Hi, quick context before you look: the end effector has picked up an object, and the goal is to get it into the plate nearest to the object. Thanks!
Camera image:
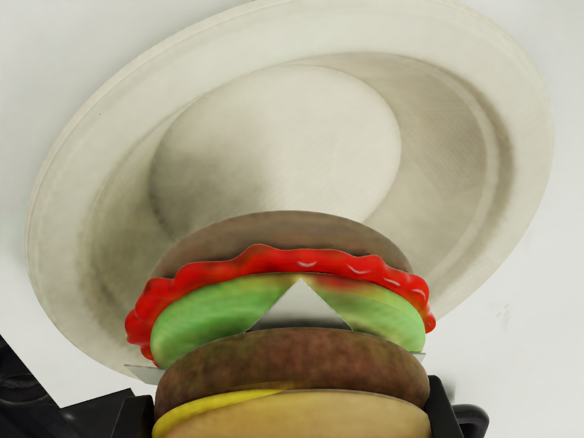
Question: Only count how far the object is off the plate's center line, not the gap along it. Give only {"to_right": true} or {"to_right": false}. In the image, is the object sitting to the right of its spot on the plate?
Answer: {"to_right": false}

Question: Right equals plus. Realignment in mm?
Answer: 13.3 mm

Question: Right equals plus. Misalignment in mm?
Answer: -13.3 mm

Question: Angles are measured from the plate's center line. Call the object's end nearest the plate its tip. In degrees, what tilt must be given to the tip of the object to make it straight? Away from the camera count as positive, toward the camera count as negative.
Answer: +4°

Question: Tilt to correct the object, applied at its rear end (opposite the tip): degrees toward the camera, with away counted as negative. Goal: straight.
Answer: 4°

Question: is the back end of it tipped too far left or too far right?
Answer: left

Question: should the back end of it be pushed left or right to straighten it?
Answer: right

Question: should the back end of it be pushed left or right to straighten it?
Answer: right
